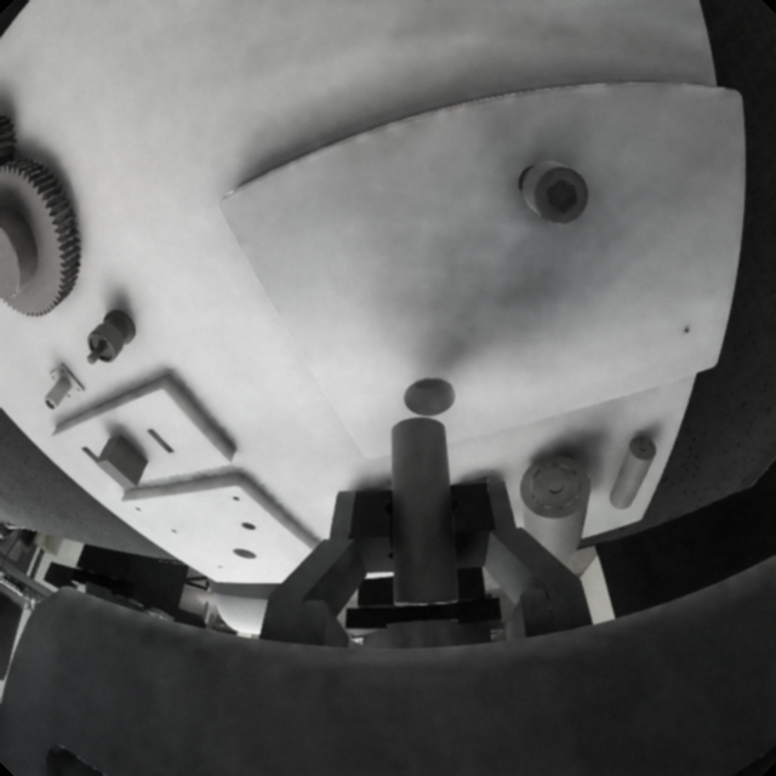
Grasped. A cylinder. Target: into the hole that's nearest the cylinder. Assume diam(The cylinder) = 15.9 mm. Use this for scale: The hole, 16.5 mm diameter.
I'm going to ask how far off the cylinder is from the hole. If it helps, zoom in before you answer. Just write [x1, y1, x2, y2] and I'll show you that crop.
[230, 350, 580, 700]
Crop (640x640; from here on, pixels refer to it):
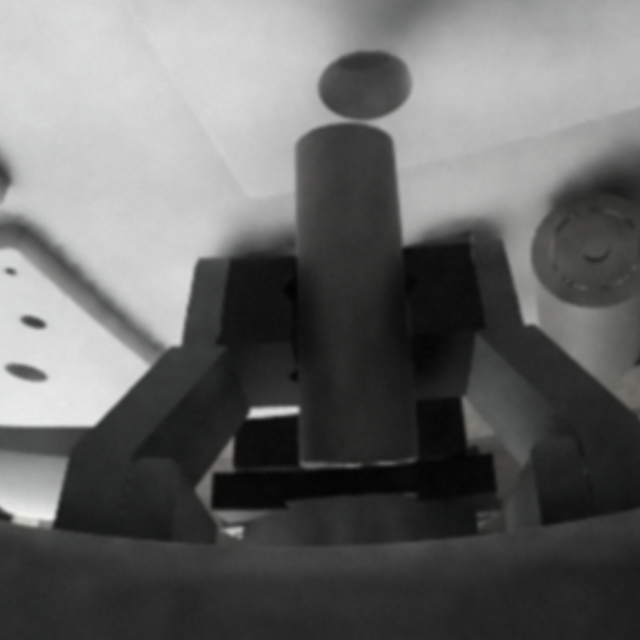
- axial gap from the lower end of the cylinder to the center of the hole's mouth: 15.4 mm
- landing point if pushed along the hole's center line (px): (339, 80)
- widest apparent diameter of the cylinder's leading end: 99 px
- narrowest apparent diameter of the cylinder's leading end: 46 px
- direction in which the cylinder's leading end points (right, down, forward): [-0.01, -0.83, 0.56]
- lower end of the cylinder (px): (344, 145)
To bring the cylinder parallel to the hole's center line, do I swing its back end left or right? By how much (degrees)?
right, 1°
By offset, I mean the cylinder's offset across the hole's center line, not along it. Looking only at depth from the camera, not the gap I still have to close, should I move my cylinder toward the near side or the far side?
Toward the far side.
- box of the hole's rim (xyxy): [319, 51, 412, 119]
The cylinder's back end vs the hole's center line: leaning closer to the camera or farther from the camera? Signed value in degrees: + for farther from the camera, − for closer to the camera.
14
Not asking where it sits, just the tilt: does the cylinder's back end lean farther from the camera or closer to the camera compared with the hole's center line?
farther
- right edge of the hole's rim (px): (413, 82)
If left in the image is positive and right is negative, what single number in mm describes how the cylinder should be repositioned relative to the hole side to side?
-4.6 mm
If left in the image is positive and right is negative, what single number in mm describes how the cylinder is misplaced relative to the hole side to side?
+4.6 mm
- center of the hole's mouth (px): (366, 87)
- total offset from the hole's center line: 5.1 mm
